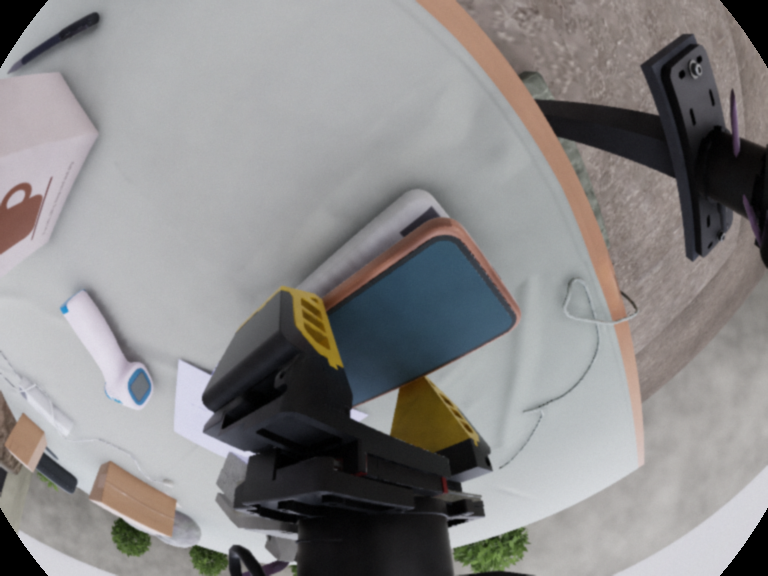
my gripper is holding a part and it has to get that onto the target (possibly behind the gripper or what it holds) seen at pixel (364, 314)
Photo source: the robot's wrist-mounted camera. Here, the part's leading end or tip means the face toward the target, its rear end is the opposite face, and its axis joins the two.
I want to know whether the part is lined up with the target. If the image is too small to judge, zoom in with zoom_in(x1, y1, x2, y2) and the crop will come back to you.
zoom_in(180, 70, 590, 480)
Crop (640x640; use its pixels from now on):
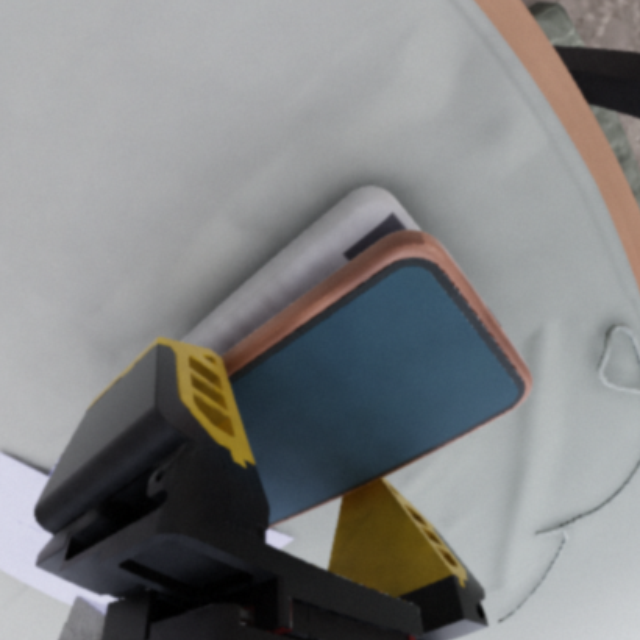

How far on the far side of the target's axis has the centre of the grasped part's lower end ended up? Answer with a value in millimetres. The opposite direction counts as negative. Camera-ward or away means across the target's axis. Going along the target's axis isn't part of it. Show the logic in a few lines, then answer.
Leading end at (290, 424), target at (288, 381)
Gap along the axis ≈ 14.8 mm
Pushed straight on, it lands at (290, 398)
Its miss has a component of 17.2 px further from the camera
Scale that way ≈ 2.01 px/mm
Offset = 17.2 / 2.01 = 8.6 mm
Final answer: 8.6

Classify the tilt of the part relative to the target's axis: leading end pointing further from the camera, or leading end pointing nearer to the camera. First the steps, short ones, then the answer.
If it were straight, the part would be seen about 43° from end-on
It's seen about 50° from end-on
Its rear end leans 50 - 43 = 7° further from the camera, so its leading end points nearer to the camera
Final answer: Nearer

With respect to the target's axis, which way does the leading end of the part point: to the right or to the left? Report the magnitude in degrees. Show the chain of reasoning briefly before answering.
Leading end at (290, 424)
10 mm back along its center line: (290, 446)
If it were straight, that would be at (291, 444)
The difference has a component of 1.0 px to the left
At about 2.84 px/mm, that's 1.0 / 2.84 = 0.4 mm
Its rear end leans asin(0.4 / 10) = 2° that way, so its leading end points to the right
Final answer: 2 deg right

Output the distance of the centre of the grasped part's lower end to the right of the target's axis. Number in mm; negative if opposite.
0.6
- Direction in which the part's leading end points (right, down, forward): [-0.02, -0.63, 0.77]
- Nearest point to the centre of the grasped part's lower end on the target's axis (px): (288, 407)
